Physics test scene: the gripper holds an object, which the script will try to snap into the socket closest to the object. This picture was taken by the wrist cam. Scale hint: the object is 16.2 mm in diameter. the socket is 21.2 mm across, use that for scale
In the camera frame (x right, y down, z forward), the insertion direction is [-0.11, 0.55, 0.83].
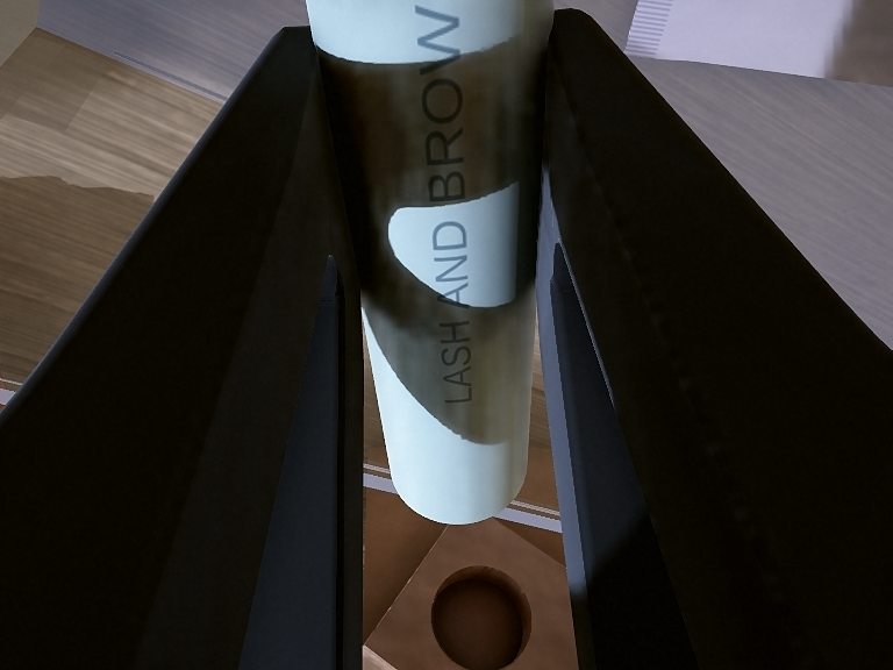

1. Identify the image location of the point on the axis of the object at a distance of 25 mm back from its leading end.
(450, 326)
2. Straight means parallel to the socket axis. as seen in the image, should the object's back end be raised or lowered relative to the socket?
it should be lowered.
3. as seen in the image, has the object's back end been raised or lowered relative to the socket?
it's been raised.
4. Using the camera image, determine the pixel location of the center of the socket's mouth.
(481, 616)
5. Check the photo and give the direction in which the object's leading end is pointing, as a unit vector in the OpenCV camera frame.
[0.04, 0.65, 0.76]
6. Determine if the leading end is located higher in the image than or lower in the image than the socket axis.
Lower
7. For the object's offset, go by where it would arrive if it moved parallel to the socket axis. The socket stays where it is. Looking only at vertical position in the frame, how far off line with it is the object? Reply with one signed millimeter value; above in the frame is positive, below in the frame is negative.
-0.7 mm
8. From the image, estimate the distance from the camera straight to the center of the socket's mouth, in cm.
16.8 cm
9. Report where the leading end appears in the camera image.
(458, 463)
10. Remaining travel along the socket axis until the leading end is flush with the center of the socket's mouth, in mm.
78.7 mm
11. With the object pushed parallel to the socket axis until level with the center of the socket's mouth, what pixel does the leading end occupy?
(412, 618)
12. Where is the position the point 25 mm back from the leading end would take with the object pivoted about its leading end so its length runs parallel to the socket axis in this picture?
(491, 353)
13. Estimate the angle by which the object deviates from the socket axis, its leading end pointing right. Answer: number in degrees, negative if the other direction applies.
9
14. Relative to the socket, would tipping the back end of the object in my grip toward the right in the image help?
Yes
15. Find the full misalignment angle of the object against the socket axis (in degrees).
11
